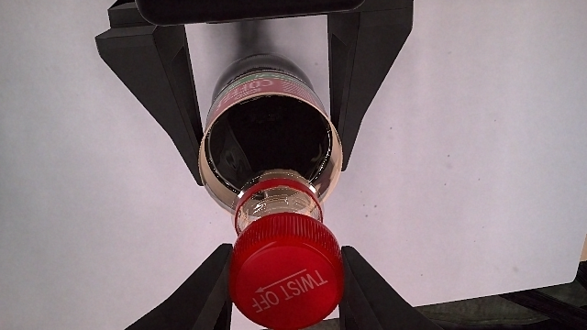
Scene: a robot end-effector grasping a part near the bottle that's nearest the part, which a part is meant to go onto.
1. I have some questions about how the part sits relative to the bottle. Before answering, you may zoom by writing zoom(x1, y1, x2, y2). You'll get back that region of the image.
zoom(180, 80, 410, 310)
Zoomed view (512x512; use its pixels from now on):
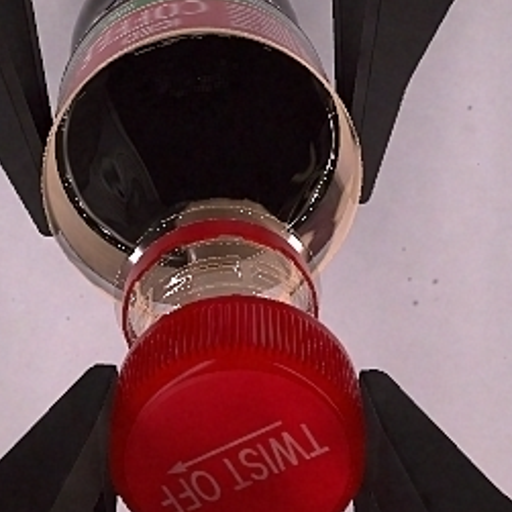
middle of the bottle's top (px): (226, 364)
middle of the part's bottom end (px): (237, 398)
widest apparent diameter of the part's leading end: 242 px
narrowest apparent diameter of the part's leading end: 202 px
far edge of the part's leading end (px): (250, 494)
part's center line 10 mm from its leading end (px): (237, 450)
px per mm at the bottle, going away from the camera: 5.8
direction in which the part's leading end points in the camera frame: [-0.01, -0.39, 0.92]
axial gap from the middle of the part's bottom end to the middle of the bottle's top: 16.7 mm
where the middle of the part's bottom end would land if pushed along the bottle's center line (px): (227, 322)
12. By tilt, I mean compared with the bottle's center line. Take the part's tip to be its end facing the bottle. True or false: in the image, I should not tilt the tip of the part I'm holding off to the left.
False
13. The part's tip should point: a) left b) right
a
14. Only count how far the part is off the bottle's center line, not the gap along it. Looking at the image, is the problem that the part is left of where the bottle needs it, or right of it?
It's right of it.
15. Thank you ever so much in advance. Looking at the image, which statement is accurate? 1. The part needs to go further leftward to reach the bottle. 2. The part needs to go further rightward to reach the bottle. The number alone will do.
1
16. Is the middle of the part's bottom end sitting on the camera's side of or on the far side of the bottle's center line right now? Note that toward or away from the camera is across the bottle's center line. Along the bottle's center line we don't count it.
camera's side
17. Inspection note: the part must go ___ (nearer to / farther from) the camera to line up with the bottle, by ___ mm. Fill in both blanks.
Farther from, 6.9 mm
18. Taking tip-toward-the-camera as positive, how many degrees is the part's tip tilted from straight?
-3 degrees
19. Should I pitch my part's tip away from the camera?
No.
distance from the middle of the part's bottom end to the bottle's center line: 6.9 mm
